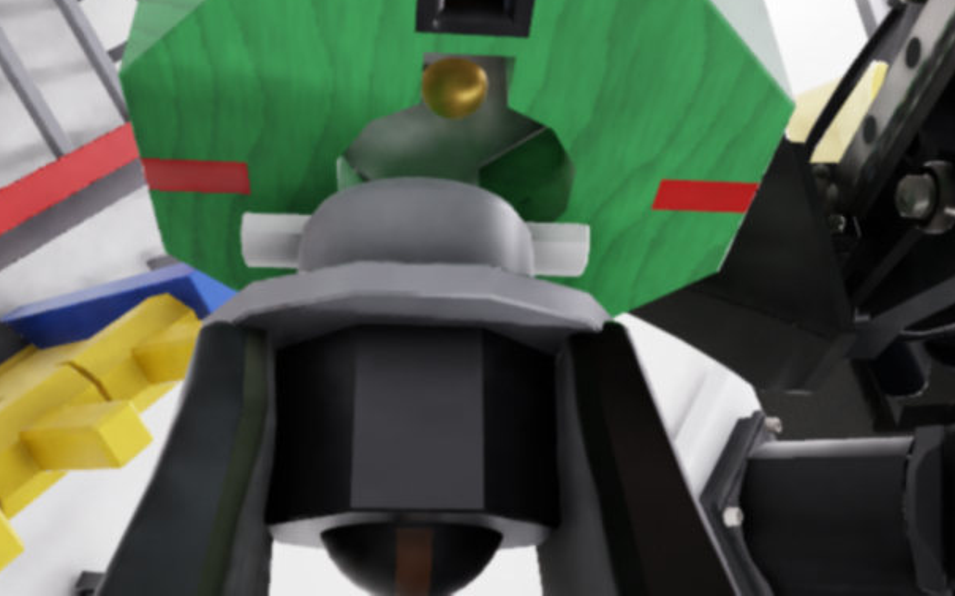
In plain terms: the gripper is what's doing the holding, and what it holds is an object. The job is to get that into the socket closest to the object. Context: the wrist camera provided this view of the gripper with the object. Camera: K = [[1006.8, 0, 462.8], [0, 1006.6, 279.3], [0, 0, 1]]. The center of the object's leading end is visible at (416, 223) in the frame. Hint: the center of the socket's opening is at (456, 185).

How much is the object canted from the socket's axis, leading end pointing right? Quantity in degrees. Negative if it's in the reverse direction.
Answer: 0
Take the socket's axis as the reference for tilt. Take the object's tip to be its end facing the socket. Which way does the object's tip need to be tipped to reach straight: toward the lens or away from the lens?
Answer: Away from the lens, by 13°.
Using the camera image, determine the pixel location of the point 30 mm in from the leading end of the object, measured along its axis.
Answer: (412, 514)
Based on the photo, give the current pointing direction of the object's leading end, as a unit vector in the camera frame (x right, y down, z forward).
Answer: [0.00, -0.92, 0.38]
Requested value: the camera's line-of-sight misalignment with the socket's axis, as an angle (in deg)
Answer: 49 deg
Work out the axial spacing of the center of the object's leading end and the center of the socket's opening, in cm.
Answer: 0.5 cm
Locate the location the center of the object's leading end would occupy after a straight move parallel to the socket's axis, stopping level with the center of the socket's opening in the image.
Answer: (417, 185)
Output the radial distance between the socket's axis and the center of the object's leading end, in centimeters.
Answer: 0.4 cm
